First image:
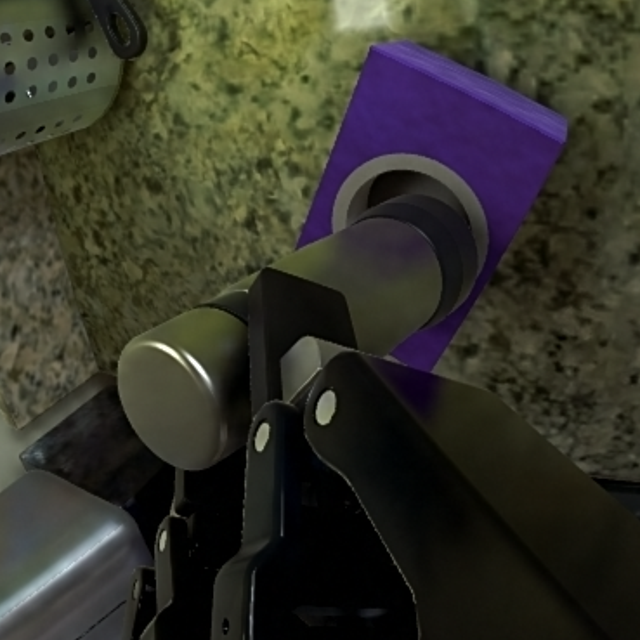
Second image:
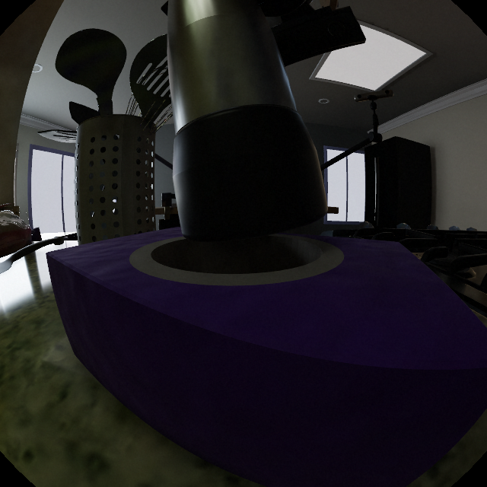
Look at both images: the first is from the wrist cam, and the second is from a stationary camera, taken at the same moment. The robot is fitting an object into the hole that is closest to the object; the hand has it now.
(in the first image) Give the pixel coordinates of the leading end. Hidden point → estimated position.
(418, 257)
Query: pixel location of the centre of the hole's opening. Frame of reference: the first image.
(407, 234)
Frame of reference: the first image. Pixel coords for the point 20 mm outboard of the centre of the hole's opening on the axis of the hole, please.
(391, 252)
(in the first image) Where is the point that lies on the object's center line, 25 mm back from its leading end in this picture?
(394, 271)
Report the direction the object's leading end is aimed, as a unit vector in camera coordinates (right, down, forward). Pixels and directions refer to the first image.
[0.53, -0.18, 0.83]
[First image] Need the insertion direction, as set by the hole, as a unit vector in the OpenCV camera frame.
[0.45, -0.35, 0.82]
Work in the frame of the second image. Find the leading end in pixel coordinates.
(255, 221)
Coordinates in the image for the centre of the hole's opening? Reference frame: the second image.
(236, 246)
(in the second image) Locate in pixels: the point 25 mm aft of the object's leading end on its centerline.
(242, 152)
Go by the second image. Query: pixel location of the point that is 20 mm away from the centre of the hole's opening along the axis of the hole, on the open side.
(235, 185)
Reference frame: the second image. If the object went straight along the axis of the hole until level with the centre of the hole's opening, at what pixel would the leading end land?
(255, 242)
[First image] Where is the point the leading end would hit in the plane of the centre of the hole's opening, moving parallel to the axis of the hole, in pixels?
(423, 249)
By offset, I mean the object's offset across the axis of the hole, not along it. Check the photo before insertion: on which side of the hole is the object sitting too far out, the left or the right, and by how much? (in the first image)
The right, 8 mm
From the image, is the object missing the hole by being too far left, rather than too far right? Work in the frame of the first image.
No
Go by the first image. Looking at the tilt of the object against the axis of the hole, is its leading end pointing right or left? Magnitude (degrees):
5.4° right
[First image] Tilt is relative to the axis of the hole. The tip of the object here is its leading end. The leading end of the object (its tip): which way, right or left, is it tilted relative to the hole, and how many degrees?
Right, 5.4°
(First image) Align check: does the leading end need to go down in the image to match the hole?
No
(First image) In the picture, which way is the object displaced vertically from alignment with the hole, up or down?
Down
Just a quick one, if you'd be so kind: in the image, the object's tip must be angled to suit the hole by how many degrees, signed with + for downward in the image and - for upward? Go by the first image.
-9.4°
